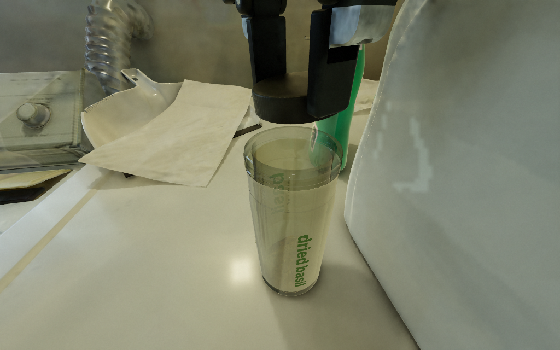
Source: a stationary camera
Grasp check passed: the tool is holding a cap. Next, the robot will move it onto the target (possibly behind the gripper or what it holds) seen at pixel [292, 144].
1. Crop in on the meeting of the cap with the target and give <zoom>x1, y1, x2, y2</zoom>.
<zoom>230, 50, 390, 210</zoom>
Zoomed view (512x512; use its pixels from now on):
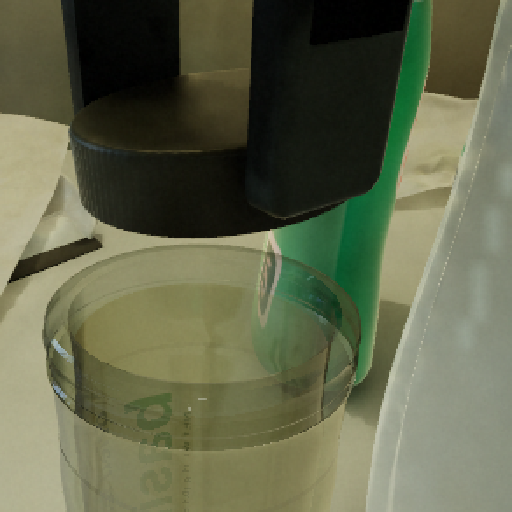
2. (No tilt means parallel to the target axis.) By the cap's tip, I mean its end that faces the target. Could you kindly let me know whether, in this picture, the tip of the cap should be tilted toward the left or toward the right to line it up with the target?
The tip should be tilted toward the left.
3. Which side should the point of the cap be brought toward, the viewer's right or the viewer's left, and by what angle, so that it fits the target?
The viewer's left, 5°
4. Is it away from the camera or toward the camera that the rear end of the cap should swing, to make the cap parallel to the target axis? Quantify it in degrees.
3° away
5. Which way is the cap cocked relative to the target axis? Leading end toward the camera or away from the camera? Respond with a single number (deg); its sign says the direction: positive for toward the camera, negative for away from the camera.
-3
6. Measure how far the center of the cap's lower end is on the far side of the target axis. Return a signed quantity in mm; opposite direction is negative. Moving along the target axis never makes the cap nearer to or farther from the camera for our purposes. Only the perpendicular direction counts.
36.0
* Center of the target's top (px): [200, 303]
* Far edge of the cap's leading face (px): [219, 135]
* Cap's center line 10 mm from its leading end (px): [216, 121]
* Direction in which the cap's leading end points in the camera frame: [0.11, 0.77, 0.62]
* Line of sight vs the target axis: 62°
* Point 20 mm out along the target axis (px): [203, 161]
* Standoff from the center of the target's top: 6.8 mm
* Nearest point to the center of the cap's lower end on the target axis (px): [201, 259]
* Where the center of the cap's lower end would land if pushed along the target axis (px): [217, 214]
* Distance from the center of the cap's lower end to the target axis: 36.0 mm
